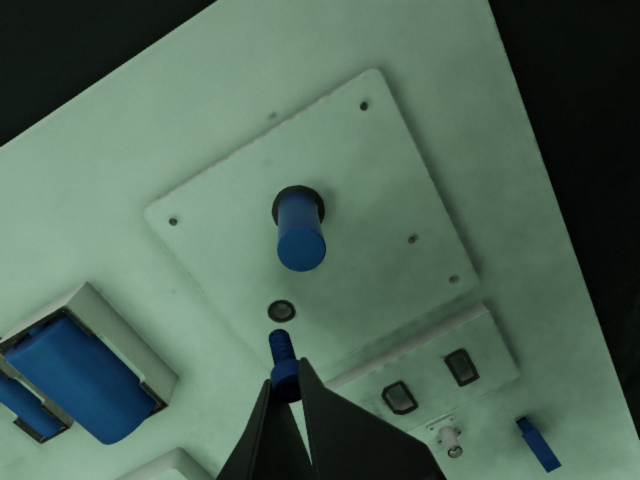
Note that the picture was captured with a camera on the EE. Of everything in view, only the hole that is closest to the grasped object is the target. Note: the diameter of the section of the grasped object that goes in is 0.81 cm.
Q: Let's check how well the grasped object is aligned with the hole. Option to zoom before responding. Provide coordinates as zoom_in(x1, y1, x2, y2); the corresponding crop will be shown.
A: zoom_in(180, 240, 360, 420)
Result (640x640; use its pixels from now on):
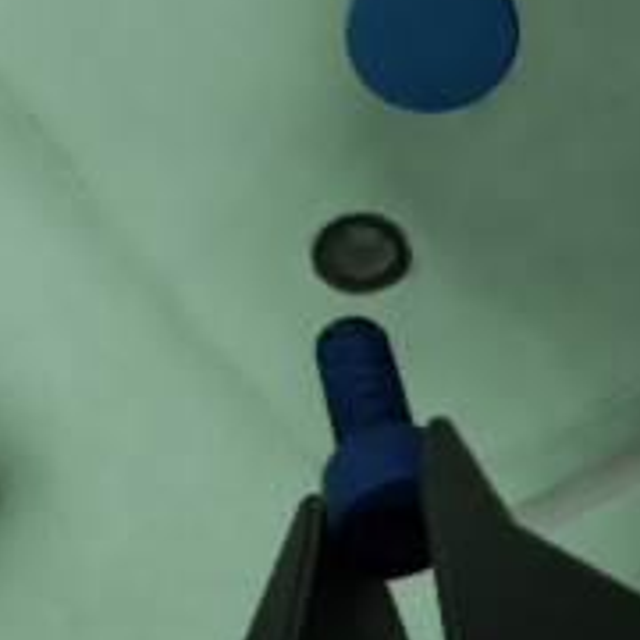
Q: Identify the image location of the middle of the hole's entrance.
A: (361, 254)
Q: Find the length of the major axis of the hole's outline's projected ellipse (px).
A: 66 px
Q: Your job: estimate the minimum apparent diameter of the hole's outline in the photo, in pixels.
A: 56 px
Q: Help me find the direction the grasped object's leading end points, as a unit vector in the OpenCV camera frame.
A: [-0.25, -0.41, 0.88]
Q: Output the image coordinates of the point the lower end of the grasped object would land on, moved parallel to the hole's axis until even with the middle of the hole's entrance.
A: (352, 208)
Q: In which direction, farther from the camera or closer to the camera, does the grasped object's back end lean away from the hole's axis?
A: farther
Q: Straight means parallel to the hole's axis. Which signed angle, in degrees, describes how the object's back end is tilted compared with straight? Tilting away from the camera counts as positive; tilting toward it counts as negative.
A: +1.8°
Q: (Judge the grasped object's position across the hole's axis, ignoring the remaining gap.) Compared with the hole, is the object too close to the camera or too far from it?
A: Too close
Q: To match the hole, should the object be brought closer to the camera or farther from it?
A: Farther
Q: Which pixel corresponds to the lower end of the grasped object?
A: (351, 345)
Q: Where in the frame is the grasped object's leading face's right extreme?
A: (388, 340)
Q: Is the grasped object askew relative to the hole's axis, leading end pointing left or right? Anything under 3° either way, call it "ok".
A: left
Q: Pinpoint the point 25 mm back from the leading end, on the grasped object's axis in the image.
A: (394, 507)
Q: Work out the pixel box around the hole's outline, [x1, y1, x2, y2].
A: [328, 226, 394, 282]
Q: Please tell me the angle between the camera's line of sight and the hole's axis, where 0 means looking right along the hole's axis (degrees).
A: 32.6°
